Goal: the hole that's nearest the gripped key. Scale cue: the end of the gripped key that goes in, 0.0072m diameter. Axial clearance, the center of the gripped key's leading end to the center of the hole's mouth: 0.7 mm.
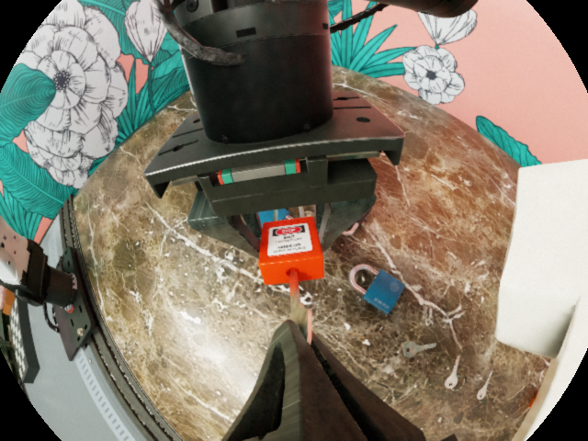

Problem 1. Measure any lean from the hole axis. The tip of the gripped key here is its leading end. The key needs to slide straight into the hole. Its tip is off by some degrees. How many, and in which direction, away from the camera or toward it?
5.9 degrees, away from the camera.

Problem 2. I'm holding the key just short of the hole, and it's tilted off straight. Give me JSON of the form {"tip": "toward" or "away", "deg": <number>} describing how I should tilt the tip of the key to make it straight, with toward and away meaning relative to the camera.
{"tip": "toward", "deg": 5.9}

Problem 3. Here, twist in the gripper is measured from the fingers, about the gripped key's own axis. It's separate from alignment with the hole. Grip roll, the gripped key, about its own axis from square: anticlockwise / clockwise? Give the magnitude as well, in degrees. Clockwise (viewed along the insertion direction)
Unclear from this view: probably between 17.0° clockwise and 12.0° anticlockwise. I'd look again from closer, or from another side.

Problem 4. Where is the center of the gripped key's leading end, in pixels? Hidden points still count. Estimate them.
(292, 272)

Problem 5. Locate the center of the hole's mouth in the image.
(292, 272)

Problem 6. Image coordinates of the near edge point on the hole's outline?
(292, 267)

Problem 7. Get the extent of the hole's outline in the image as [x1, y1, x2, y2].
[285, 267, 299, 276]

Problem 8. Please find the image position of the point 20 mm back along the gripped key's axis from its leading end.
(294, 296)

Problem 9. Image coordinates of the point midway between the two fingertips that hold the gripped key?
(291, 328)

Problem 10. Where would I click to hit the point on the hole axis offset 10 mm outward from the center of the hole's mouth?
(293, 284)

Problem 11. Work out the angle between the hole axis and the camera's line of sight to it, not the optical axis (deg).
45.9°

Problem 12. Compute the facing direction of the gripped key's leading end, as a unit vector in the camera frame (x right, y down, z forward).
[-0.06, -0.45, 0.89]

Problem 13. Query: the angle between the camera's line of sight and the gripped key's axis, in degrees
40.2°

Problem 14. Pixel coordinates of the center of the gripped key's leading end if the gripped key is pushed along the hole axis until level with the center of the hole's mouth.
(292, 271)
